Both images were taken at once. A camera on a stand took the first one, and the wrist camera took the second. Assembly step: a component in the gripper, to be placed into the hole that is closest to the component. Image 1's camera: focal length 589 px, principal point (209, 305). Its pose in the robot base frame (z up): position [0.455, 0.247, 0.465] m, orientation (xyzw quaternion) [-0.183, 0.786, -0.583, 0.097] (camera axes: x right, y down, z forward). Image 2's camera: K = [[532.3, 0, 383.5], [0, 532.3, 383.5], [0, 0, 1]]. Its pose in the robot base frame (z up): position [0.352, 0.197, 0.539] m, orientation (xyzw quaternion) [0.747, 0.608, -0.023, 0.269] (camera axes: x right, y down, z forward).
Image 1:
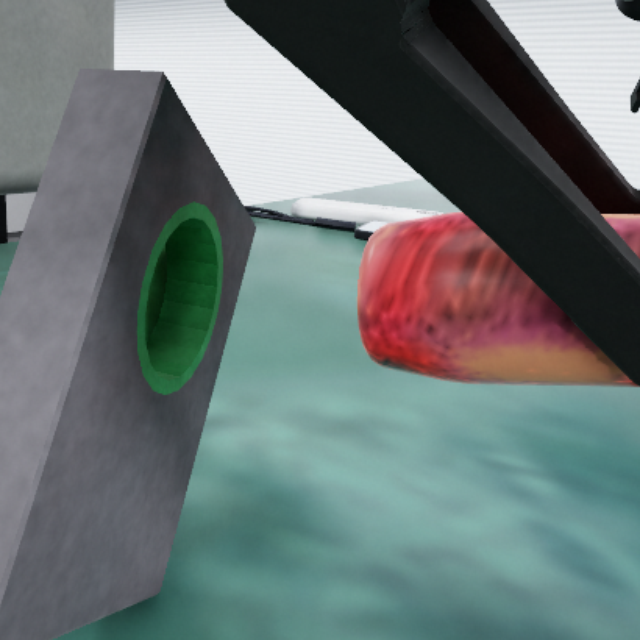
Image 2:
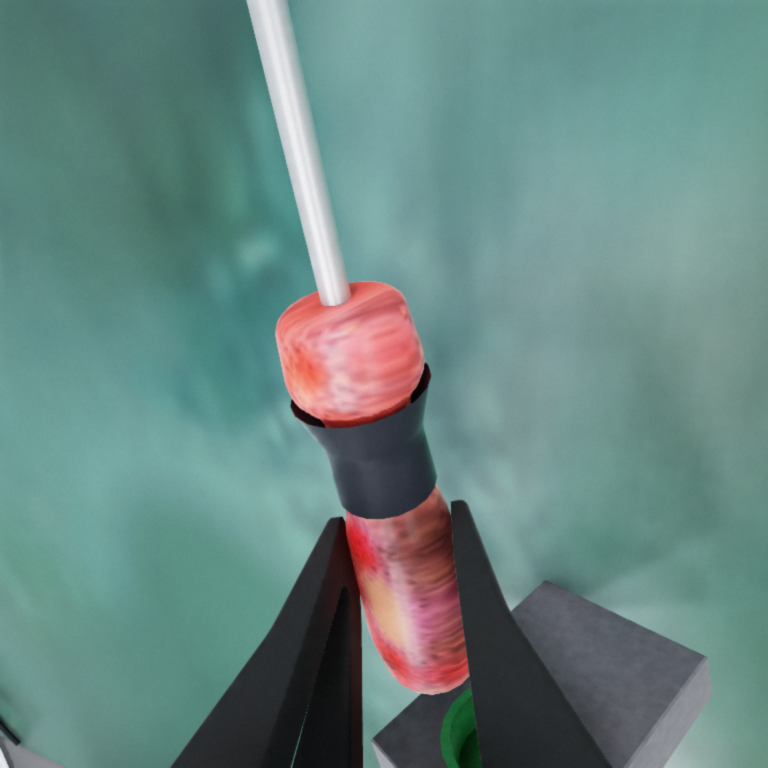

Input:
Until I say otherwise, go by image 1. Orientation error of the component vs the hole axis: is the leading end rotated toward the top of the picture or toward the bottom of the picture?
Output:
down

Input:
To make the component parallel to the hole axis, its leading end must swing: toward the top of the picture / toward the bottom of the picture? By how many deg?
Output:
up, 8 degrees

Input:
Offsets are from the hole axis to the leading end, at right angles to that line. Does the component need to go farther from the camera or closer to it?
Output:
Closer to the camera, by 10 mm.

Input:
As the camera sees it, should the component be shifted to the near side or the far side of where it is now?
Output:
the near side

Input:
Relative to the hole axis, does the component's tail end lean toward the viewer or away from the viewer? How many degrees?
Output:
toward, 10 degrees

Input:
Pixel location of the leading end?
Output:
(373, 295)

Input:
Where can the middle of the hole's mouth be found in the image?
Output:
(185, 299)

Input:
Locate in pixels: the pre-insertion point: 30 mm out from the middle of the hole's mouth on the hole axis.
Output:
(341, 329)

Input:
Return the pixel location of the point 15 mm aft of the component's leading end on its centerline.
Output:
(459, 297)

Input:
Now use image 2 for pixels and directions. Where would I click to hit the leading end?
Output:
(433, 650)

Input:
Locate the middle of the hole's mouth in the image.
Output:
(502, 732)

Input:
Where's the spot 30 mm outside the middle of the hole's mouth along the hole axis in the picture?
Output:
(480, 653)

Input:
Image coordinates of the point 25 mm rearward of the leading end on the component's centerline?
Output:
(417, 592)

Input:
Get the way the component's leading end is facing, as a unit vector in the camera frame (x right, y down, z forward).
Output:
[0.21, 0.85, 0.49]

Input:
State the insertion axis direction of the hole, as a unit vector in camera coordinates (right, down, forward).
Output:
[0.26, 0.92, 0.29]

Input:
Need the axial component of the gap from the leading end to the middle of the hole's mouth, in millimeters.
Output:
33 mm

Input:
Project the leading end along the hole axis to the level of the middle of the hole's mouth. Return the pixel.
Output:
(459, 737)

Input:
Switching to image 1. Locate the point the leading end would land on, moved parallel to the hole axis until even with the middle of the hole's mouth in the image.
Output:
(211, 269)

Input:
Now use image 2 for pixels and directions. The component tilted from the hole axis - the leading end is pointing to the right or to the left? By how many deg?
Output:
left, 1 degree

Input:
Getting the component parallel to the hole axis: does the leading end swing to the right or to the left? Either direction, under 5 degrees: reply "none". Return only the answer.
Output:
none

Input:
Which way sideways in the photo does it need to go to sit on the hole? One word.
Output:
right

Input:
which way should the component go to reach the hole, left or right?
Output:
right
